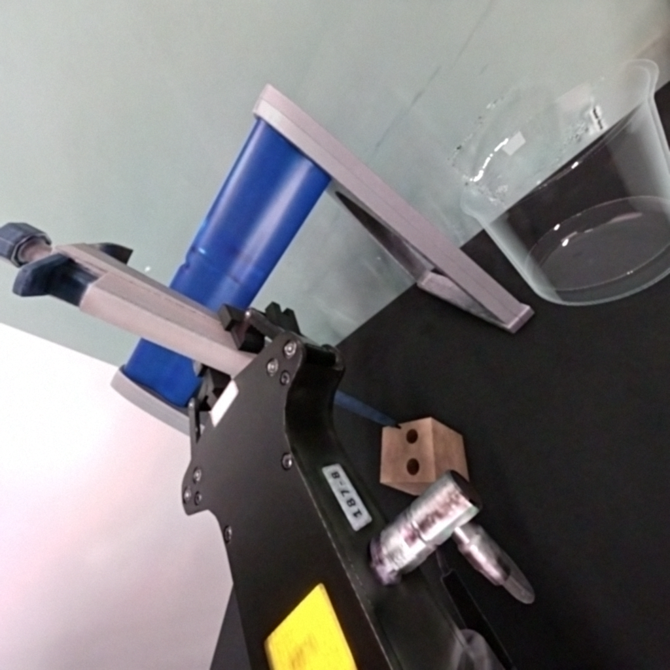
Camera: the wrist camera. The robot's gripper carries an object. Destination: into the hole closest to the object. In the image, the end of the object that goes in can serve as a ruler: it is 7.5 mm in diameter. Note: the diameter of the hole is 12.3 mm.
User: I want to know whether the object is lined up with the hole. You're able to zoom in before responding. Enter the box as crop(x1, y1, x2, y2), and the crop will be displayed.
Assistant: crop(340, 370, 440, 470)
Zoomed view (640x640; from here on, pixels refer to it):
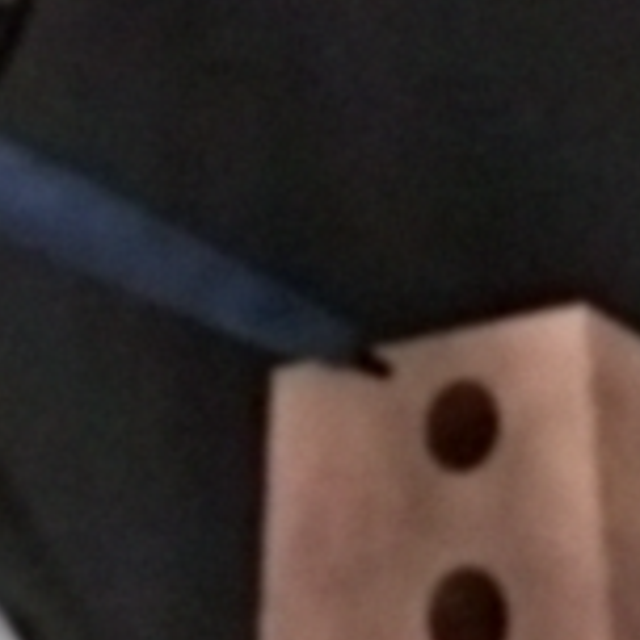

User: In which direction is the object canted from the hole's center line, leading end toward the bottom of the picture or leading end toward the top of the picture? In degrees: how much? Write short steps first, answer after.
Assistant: Leading end at (386, 372)
50 mm back along its center line: (101, 234)
If it were straight, that would be at (101, 225)
The difference has a component of 7.5 px toward the bottom of the picture
At about 8.7 px/mm, that's 7.5 / 8.7 = 0.9 mm
Its back end leans asin(0.9 / 50) = 1° that way, so its leading end points toward the top of the picture
Answer: 1° up

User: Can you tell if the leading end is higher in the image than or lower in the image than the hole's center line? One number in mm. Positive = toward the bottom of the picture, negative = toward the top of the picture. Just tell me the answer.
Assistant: -1.7

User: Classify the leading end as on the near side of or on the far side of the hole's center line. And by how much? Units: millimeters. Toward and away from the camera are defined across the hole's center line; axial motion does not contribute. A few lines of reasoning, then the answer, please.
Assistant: Leading end at (386, 372), hole at (461, 425)
Gap along the axis ≈ 11.4 mm
Pushed straight in, it lands at (444, 401)
Its miss has a component of 25.2 px to the far side
Scale that way ≈ 6.22 px/mm
Offset = 25.2 / 6.22 = 4.1 mm
Answer: 4.1 mm to the far side

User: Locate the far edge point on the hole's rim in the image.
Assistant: (427, 408)

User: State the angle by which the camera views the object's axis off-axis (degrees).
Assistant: 43

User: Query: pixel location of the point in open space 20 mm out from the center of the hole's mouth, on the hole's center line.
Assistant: (357, 372)

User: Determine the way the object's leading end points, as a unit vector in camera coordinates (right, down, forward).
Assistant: [0.78, 0.48, 0.40]
